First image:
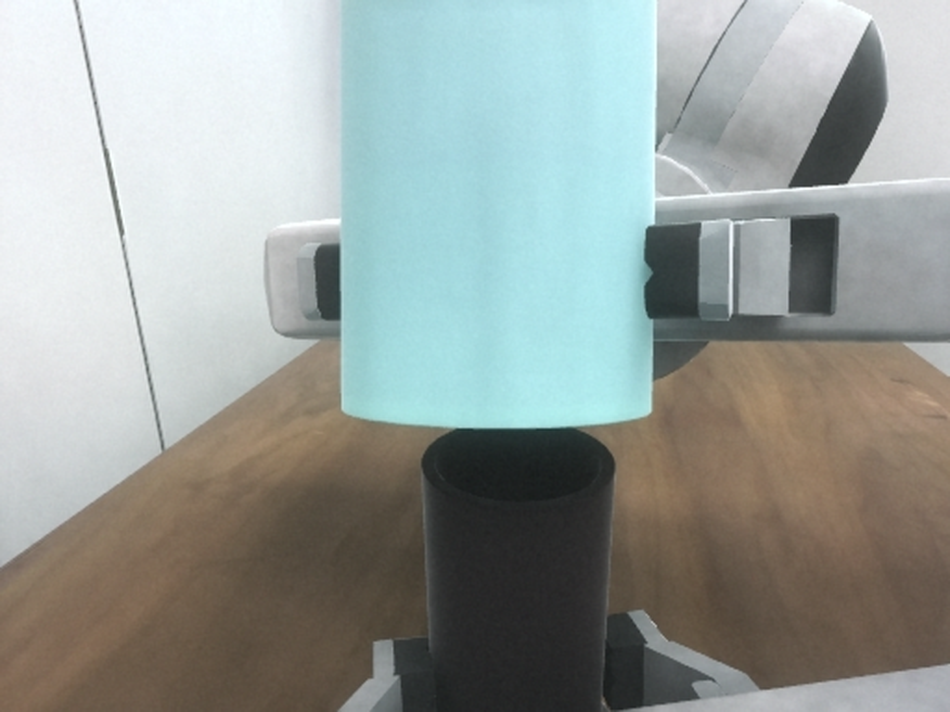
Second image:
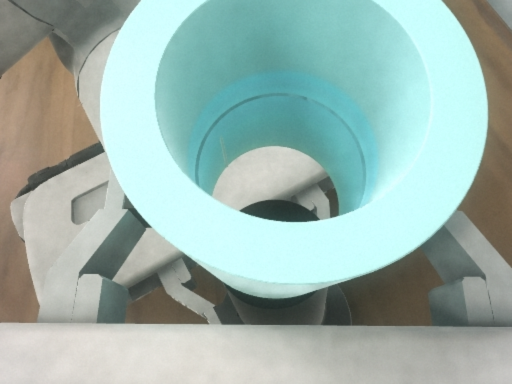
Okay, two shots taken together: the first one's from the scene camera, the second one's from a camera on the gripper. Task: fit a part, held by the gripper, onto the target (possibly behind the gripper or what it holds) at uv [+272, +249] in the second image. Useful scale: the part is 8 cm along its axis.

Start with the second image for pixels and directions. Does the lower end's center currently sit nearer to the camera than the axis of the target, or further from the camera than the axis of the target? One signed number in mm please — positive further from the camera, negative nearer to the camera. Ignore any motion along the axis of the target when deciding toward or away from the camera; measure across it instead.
+9.5
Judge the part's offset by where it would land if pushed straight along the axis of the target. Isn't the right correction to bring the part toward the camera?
Yes
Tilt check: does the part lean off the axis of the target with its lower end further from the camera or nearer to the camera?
further
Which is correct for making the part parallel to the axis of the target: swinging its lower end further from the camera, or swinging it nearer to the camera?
nearer
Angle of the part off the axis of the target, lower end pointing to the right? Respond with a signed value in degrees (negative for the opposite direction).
-3
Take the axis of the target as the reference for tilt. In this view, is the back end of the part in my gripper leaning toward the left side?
No
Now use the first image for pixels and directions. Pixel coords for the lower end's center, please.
(495, 406)
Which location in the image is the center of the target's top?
(517, 456)
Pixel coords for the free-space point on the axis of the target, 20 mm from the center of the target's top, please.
(517, 375)
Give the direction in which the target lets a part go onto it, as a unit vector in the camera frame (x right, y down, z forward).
[0.02, 0.95, 0.32]
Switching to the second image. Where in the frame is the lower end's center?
(274, 205)
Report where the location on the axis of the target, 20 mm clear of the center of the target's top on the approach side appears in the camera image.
(269, 225)
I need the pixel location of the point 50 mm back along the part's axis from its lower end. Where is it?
(282, 153)
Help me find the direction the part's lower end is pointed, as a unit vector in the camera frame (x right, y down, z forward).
[0.01, 0.28, 0.96]
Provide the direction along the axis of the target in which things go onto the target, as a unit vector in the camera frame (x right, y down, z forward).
[0.09, 0.52, 0.85]
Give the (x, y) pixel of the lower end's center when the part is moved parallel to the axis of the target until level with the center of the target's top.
(276, 226)
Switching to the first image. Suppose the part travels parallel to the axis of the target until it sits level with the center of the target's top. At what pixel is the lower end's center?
(496, 475)
